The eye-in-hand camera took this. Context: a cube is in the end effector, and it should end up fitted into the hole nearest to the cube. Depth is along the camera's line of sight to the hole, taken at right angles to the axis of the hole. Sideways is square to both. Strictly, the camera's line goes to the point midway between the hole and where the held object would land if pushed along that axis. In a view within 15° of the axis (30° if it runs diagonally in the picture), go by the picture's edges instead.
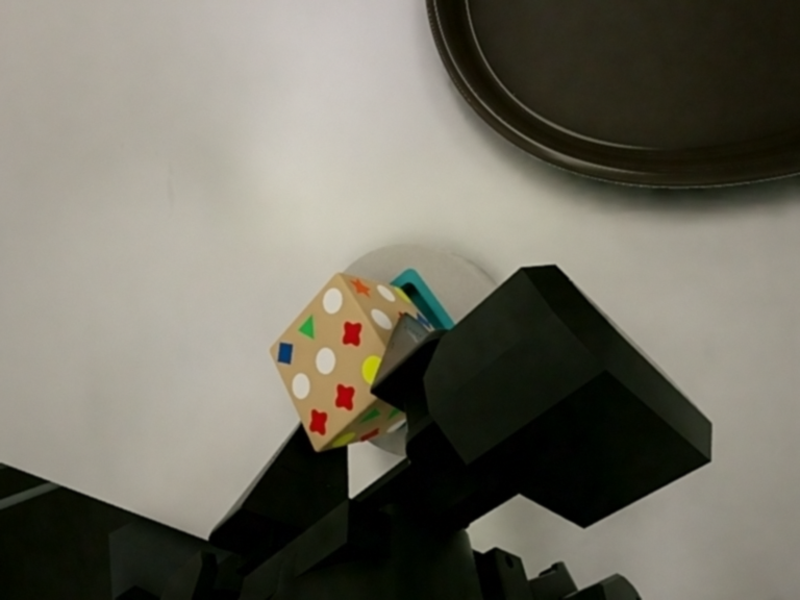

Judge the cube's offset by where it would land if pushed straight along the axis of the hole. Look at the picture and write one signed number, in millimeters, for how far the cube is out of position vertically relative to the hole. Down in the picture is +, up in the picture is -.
+3 mm
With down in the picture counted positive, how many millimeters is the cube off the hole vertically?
3 mm
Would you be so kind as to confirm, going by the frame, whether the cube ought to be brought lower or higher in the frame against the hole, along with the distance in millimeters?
Higher, 3 mm
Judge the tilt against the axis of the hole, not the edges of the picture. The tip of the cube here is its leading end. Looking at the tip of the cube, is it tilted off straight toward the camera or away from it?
Toward
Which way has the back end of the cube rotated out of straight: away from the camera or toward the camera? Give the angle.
Away from the camera, 3°
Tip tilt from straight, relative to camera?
3° toward the camera.
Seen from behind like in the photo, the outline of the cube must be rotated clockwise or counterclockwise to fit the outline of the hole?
clockwise
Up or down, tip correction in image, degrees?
Up 10°
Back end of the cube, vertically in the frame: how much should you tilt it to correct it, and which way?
10°, down
